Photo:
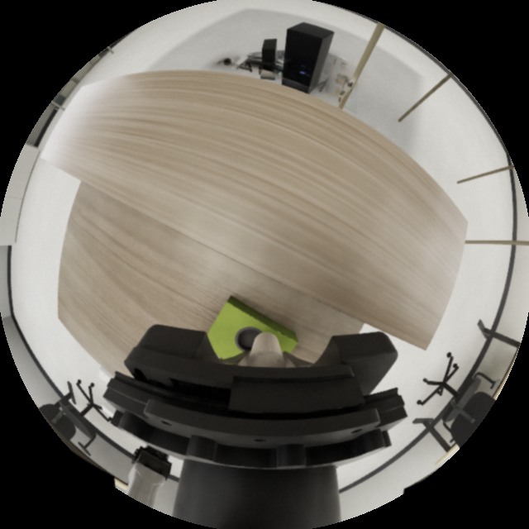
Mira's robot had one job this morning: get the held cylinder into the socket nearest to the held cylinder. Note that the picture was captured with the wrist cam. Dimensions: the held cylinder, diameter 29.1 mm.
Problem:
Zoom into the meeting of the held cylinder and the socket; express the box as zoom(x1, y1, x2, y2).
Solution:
zoom(170, 300, 330, 460)
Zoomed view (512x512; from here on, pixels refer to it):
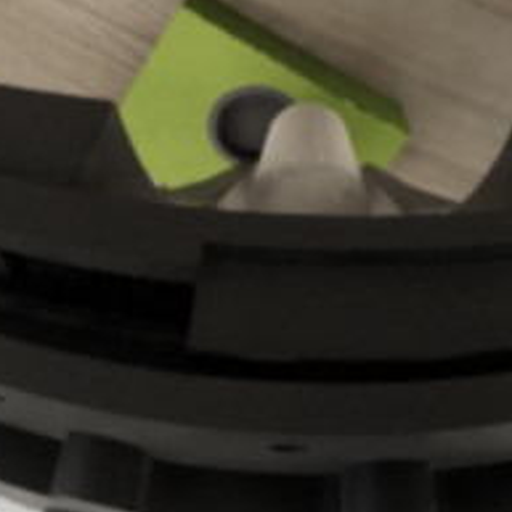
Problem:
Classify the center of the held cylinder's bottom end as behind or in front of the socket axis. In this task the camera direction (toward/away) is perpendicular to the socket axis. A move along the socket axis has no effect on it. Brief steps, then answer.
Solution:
Leading end at (308, 139), socket at (257, 129)
Gap along the axis ≈ 15.8 mm
Pushed straight in, it lands at (307, 120)
Its miss has a component of 13.3 px toward the viewer
Scale that way ≈ 2.14 px/mm
Offset = 13.3 / 2.14 = 6.2 mm
Final answer: In front
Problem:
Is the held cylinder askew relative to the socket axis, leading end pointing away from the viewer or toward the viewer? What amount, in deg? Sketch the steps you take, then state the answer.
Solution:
If it were straight, the held cylinder would be seen about 29° from end-on
It's seen about 12° from end-on
Its rear end leans 29 - 12 = 17° toward the viewer, so its leading end points away from the viewer
Final answer: Away, 17 degrees
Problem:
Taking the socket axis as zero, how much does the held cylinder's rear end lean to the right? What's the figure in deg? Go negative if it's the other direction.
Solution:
-2
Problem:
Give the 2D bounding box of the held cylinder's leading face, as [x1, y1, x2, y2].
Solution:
[269, 101, 346, 175]
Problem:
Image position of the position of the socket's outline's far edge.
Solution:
(255, 164)
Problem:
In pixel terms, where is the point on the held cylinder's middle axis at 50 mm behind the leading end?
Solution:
(307, 173)
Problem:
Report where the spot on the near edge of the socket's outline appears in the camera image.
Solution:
(259, 93)
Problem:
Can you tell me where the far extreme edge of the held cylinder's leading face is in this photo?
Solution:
(304, 175)
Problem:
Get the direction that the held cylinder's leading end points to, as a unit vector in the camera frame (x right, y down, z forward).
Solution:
[0.01, 0.21, 0.98]
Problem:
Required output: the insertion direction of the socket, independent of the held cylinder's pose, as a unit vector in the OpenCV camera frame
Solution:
[0.00, -0.08, 1.00]
